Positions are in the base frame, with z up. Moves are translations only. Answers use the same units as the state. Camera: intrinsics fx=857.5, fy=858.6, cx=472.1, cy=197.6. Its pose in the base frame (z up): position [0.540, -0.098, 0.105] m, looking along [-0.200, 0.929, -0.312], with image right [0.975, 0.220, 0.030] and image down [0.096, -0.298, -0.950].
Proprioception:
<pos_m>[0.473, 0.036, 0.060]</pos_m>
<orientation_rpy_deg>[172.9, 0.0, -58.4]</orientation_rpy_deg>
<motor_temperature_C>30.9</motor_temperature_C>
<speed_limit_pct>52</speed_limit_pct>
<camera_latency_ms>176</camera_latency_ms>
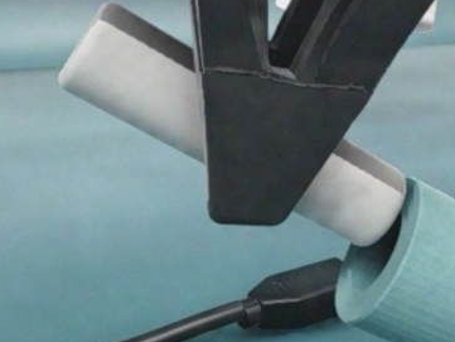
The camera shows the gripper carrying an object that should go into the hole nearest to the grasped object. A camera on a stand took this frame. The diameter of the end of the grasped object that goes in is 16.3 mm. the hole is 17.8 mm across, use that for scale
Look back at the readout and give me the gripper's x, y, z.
[0.473, 0.036, 0.060]
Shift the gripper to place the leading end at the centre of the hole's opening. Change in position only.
[-0.001, -0.003, -0.006]
